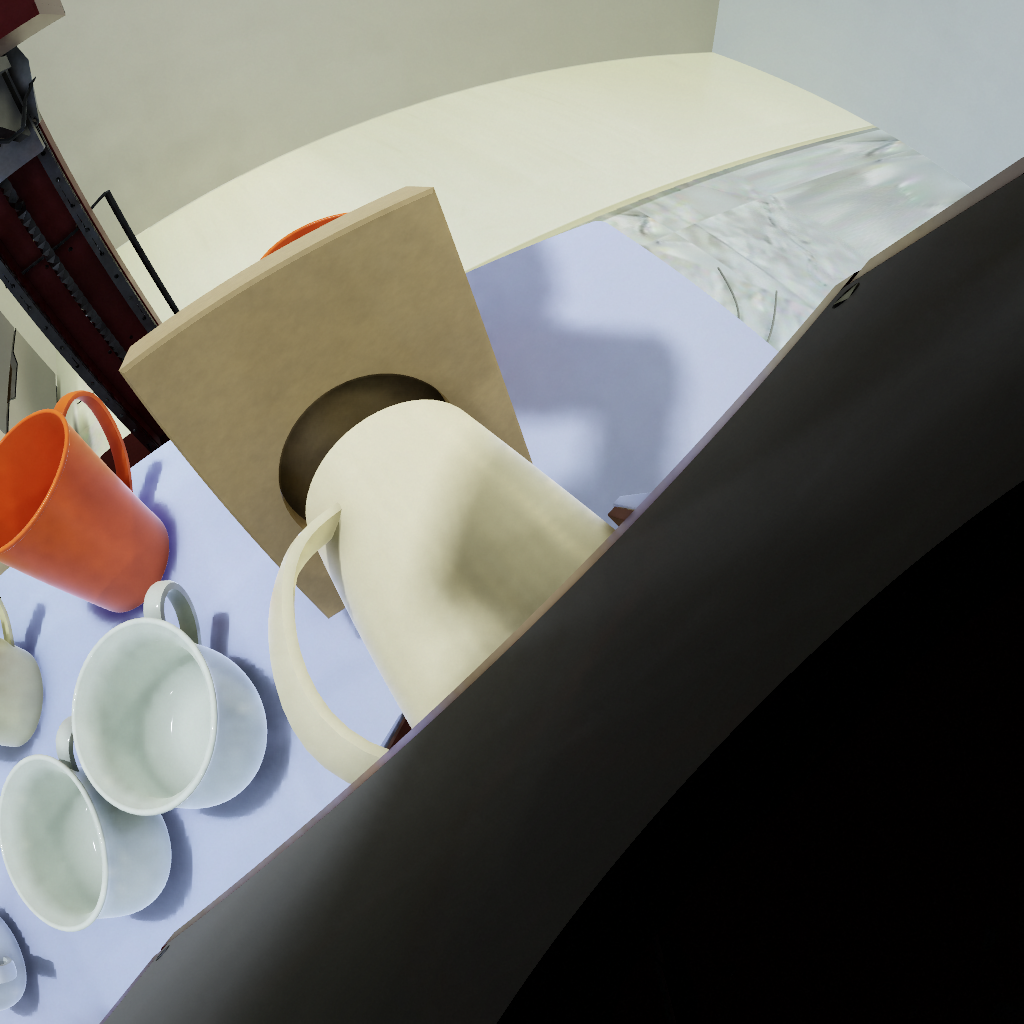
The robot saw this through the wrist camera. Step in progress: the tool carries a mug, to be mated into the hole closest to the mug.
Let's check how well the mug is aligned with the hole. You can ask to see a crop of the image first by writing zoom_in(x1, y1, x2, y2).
zoom_in(130, 240, 580, 690)
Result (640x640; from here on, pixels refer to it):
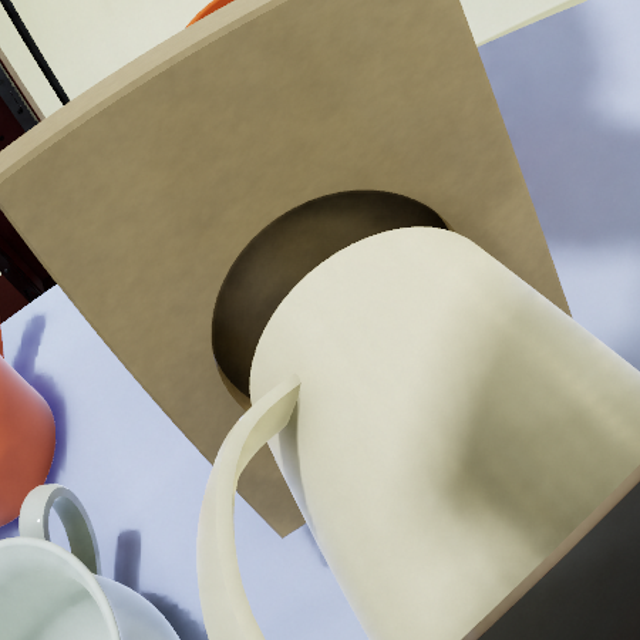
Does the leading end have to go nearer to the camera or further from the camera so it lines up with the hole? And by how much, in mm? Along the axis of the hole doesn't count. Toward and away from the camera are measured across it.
nearer, 2.0 mm
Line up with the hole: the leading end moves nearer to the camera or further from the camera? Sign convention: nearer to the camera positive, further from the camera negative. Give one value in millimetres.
2.0
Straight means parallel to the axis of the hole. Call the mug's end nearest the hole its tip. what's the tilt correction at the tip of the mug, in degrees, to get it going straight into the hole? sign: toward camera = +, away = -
-11°
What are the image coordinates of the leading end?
(381, 351)
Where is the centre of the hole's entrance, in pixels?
(349, 323)
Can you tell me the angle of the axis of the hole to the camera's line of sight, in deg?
34°
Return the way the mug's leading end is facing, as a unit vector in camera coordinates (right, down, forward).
[-0.60, -0.61, 0.52]
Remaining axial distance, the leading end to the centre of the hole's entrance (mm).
14.7 mm
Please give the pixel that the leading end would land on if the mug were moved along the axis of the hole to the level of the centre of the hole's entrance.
(362, 322)
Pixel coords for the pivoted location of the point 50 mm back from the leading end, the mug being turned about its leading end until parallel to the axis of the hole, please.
(469, 482)
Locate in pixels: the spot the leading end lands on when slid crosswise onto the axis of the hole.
(367, 352)
